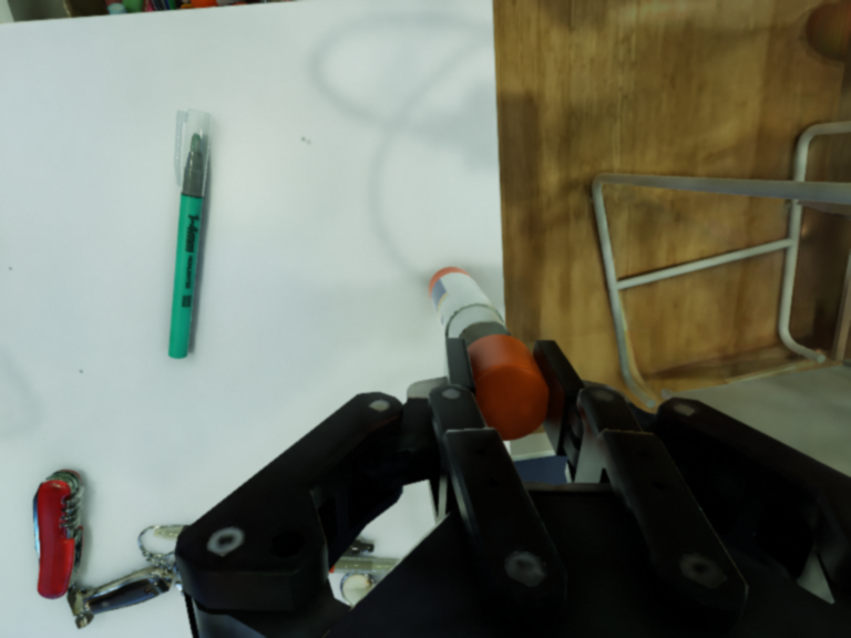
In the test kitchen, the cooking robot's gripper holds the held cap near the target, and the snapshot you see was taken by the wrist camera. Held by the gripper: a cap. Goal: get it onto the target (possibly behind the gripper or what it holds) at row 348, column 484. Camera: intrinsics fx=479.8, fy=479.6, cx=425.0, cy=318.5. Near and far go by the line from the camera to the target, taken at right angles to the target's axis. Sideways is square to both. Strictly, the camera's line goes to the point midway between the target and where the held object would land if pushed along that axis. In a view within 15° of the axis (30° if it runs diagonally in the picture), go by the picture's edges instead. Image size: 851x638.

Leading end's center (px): (496,369)
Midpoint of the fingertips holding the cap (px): (496,364)
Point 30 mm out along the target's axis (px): (502,380)
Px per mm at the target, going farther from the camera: 2.3
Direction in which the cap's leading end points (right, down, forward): [0.00, -0.33, 0.94]
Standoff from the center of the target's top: 21.5 mm
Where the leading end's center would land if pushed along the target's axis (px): (483,347)
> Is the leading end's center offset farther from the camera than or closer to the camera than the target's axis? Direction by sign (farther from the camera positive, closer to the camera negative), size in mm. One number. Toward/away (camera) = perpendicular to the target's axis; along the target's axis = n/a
-0.4
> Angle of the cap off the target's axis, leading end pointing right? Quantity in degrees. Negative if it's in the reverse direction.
5.1
